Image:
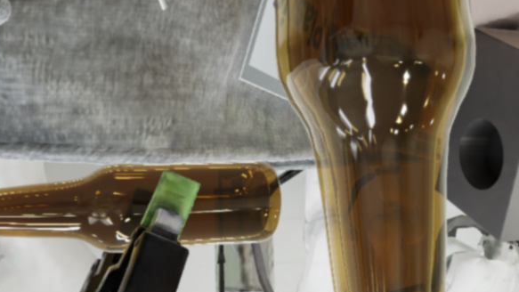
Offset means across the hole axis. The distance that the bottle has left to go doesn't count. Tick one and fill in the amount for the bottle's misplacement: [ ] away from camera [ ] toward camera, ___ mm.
Away from camera, 10.4 mm
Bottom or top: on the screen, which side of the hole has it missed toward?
bottom
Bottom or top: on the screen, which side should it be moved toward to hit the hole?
top
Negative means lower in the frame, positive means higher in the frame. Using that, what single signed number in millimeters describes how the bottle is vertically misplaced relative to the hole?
-28.4 mm
